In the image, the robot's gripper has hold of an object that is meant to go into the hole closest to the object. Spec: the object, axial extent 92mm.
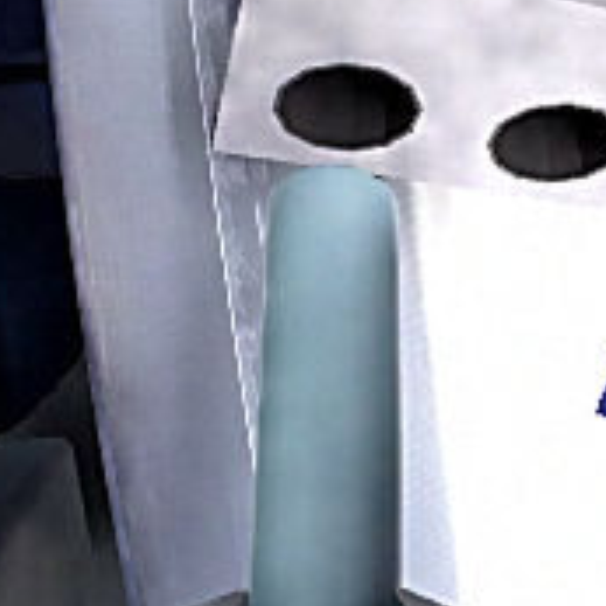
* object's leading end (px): (333, 186)
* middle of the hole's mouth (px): (347, 109)
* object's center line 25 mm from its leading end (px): (329, 351)
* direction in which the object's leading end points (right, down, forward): [0.02, -0.87, 0.50]
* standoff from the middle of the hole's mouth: 12.2 mm
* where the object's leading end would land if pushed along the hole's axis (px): (336, 115)

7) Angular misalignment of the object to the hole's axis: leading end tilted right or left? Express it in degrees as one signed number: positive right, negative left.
-1

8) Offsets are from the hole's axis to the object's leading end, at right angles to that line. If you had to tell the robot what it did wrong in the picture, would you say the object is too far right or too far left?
I'd say it's too far left.

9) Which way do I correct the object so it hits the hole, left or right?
right

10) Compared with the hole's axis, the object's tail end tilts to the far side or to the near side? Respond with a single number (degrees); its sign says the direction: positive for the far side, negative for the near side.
0
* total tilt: 1 deg
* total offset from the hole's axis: 2.2 mm
